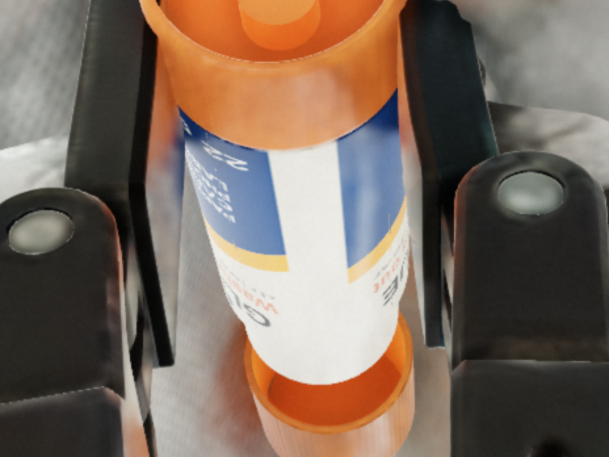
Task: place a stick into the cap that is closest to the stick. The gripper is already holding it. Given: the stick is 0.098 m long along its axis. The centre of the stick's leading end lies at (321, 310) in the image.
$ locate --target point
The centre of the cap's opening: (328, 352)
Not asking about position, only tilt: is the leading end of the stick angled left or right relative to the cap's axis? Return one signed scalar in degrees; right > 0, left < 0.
-1

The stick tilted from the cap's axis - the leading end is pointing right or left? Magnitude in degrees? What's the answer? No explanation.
1° left
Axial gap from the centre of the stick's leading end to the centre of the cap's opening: 12.7 mm
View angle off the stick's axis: 20°
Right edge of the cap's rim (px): (405, 339)
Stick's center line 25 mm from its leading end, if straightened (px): (308, 234)

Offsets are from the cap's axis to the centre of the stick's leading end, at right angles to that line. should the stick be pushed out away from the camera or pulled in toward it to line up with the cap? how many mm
pulled in toward the camera, 1.6 mm

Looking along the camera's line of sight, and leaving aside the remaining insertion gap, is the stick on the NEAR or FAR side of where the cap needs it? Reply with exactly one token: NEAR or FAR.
FAR
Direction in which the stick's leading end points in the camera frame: [0.05, 0.45, 0.89]
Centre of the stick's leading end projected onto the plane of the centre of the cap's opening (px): (326, 343)

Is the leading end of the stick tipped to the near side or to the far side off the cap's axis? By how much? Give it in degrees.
4° to the far side
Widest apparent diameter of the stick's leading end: 154 px
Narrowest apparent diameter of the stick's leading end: 145 px
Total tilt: 5°
